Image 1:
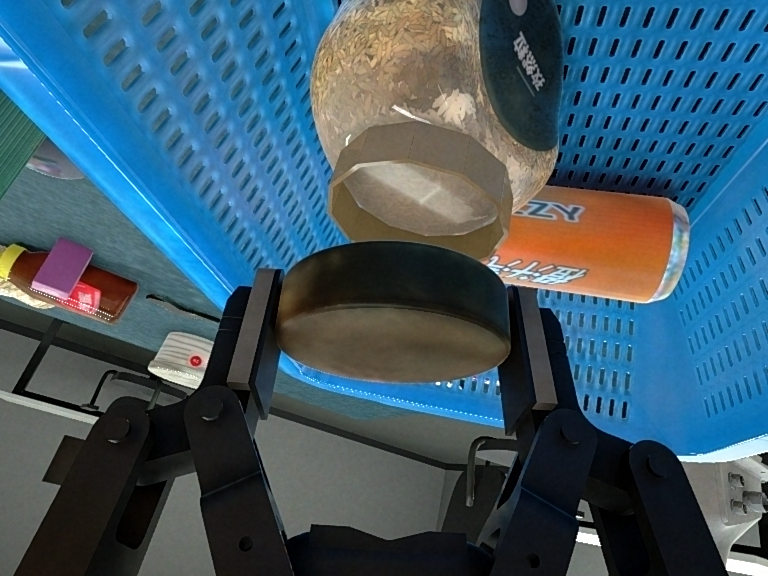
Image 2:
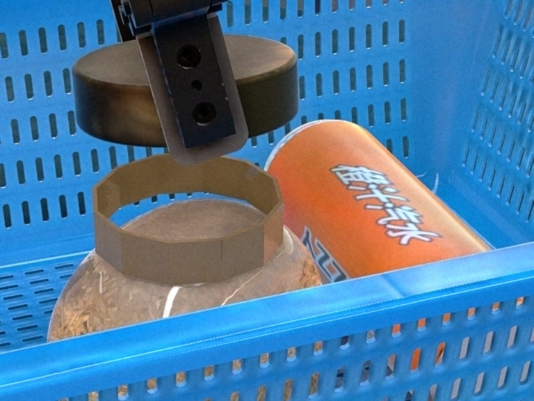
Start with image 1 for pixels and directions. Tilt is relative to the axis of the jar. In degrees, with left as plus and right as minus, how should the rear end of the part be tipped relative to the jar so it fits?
+10°

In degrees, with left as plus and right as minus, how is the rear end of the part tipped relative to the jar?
-10°

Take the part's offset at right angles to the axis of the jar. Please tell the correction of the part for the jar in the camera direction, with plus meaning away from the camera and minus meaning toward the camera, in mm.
-1 mm

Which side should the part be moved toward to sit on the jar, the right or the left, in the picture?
right
